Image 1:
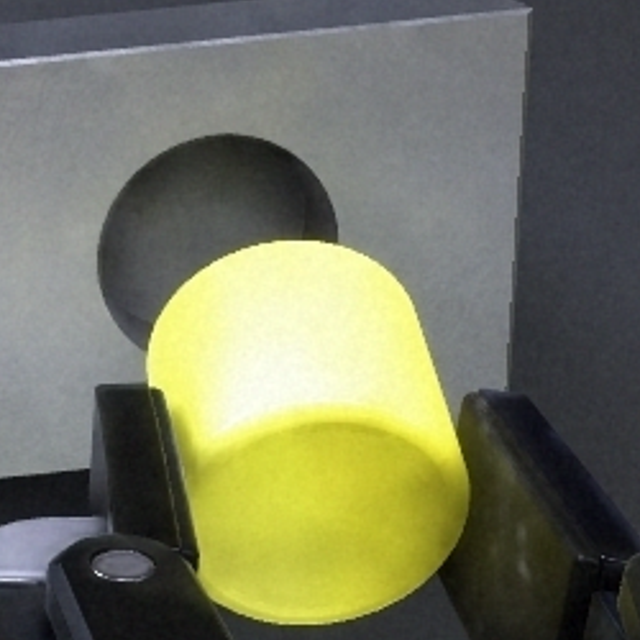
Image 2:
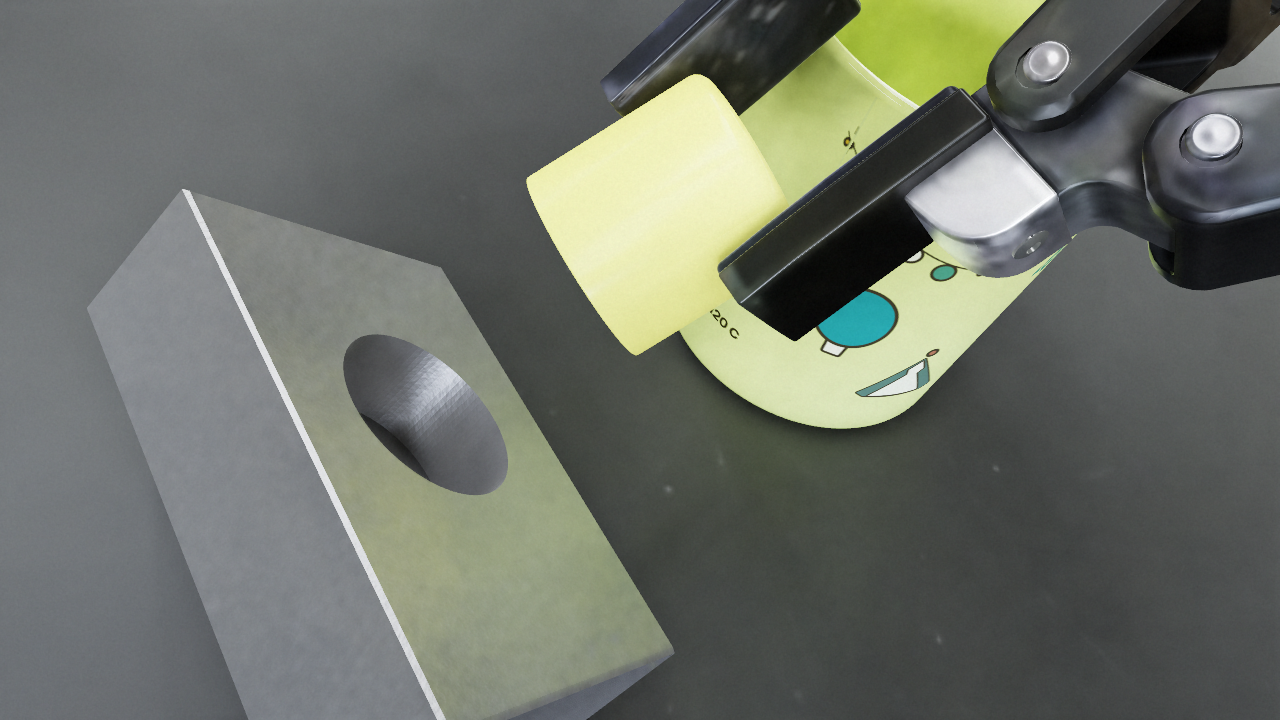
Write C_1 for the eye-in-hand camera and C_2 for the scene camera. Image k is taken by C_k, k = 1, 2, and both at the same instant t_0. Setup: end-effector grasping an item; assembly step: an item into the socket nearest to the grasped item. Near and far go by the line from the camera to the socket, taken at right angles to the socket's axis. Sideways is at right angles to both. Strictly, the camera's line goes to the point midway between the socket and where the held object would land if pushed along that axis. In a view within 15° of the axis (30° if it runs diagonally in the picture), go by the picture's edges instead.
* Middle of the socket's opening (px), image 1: (218, 255)
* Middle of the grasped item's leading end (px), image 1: (282, 356)
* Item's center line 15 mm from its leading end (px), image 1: (299, 437)
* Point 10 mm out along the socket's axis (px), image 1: (233, 278)
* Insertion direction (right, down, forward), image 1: [-0.06, -0.43, 0.90]
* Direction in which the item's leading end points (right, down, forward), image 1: [0.02, -0.64, 0.76]
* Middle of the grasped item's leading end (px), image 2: (583, 267)
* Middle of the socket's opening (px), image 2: (430, 411)
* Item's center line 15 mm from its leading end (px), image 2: (669, 214)
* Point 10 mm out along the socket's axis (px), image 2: (471, 371)
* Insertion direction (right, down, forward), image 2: [-0.71, 0.64, 0.30]
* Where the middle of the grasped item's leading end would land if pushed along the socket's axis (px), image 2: (436, 410)
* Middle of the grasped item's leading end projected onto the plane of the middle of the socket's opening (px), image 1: (221, 267)
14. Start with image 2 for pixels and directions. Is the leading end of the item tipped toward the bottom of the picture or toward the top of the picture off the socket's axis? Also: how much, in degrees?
Up, 12°
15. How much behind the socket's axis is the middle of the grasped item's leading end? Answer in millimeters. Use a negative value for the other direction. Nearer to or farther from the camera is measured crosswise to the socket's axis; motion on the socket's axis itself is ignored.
2
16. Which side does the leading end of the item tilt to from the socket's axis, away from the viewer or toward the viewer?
Toward
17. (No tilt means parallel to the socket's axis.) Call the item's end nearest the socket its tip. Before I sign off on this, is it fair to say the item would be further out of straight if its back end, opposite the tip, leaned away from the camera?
Yes
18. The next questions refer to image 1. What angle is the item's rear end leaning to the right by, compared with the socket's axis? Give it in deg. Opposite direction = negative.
-5
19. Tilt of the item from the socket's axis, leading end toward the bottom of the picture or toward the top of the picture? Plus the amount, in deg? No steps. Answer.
Up, 15°
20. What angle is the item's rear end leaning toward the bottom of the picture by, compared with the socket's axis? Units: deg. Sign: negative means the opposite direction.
15
